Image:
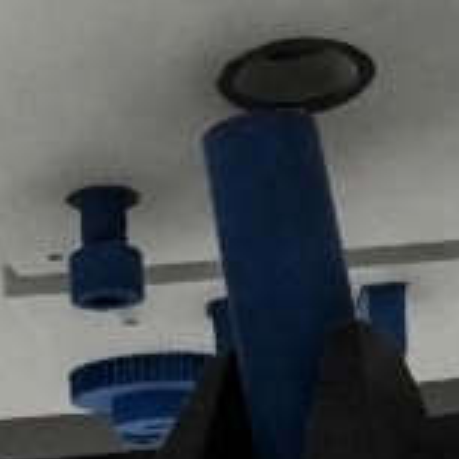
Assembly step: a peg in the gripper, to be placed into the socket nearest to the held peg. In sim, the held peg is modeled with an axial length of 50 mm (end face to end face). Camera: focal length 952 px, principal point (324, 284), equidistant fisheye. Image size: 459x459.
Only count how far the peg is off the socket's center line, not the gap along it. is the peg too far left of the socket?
yes

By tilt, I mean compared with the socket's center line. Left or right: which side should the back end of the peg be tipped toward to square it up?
Left

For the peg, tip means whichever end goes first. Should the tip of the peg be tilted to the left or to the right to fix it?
The tip should be tilted to the right.

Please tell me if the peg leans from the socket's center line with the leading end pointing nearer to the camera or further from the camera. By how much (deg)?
6 degrees nearer

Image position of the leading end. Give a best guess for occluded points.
(258, 129)

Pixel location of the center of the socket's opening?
(296, 79)

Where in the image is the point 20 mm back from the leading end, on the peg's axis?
(284, 272)

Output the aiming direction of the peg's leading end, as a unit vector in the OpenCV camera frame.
[-0.18, -0.97, 0.17]

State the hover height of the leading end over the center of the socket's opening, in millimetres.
7.1

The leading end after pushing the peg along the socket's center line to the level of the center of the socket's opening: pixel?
(254, 84)
